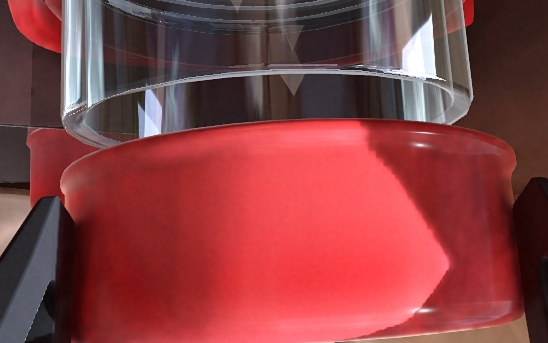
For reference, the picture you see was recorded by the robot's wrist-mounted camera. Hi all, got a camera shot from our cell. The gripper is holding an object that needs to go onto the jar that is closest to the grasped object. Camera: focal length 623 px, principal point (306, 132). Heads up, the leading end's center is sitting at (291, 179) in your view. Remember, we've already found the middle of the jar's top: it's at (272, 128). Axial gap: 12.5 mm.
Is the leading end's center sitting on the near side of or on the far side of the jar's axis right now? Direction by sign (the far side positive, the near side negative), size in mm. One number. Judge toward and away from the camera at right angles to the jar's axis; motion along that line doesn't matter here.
5.0
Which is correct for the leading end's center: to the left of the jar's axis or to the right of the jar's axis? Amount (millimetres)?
Right, 4.1 mm
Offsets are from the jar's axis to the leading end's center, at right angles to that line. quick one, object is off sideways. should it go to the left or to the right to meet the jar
to the left
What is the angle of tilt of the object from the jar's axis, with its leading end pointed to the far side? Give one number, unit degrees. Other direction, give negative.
4
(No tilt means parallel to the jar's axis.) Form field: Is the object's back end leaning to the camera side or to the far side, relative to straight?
The back end leans 4° to the camera side.
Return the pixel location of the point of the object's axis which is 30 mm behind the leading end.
(297, 300)
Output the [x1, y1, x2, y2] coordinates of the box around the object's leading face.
[60, 117, 513, 211]
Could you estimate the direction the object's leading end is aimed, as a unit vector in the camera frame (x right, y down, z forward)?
[-0.06, -0.96, 0.26]
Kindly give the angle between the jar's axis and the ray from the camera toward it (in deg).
79°
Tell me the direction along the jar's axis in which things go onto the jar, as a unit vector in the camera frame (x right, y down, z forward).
[-0.06, -0.98, 0.19]
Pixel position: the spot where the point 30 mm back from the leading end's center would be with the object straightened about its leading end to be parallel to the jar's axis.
(298, 300)
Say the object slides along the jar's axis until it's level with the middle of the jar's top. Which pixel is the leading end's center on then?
(288, 131)
